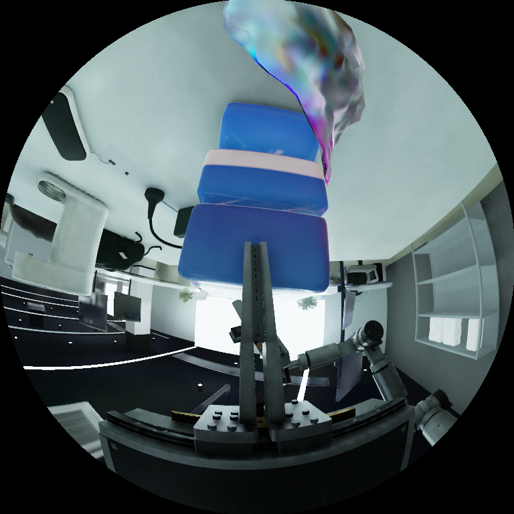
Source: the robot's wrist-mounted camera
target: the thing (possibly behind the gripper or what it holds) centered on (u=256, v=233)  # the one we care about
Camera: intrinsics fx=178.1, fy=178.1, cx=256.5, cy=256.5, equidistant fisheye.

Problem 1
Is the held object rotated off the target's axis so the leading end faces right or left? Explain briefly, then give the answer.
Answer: Leading end at (256, 242)
10 mm back along its center line: (255, 251)
If it were straight, that would be at (256, 251)
The difference has a component of 0.5 px left
At about 0.97 px/mm, that's 0.5 / 0.97 = 0.5 mm
Its back end leans asin(0.5 / 10) = 3° that way, so its leading end points right
=> Right
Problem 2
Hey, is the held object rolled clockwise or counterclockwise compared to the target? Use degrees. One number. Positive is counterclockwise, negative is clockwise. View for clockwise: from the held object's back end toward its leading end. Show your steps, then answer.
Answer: Across its leading end, its midline runs from (211, 238) to (300, 247)
Matched to the target, that would run from (211, 236) to (299, 248)
So it's rolled about 4° counterclockwise
=> +4
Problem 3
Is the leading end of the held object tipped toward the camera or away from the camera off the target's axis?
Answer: Away
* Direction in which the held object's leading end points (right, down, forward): [0.09, -0.95, 0.31]
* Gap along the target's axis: 10.6 mm
